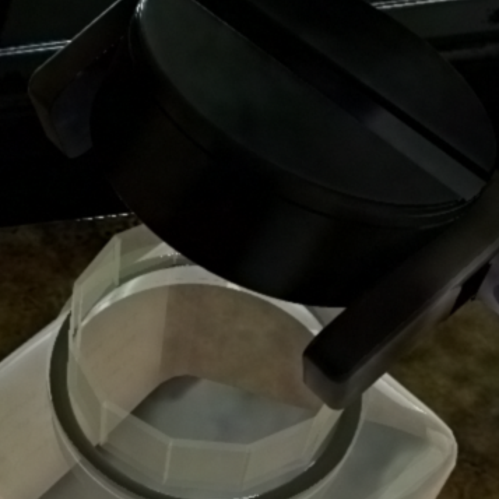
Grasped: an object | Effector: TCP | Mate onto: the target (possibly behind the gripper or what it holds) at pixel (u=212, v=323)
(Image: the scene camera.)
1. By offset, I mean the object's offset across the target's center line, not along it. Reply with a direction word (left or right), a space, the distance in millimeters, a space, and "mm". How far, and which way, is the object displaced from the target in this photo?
right 2.8 mm

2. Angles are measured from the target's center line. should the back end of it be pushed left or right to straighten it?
left

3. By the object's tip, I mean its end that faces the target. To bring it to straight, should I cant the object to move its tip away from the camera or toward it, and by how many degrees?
Tip away from the camera, 14°

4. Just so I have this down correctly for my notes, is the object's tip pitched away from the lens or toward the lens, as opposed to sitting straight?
Toward

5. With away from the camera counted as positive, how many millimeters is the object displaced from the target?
10.2 mm

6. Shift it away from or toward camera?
Toward
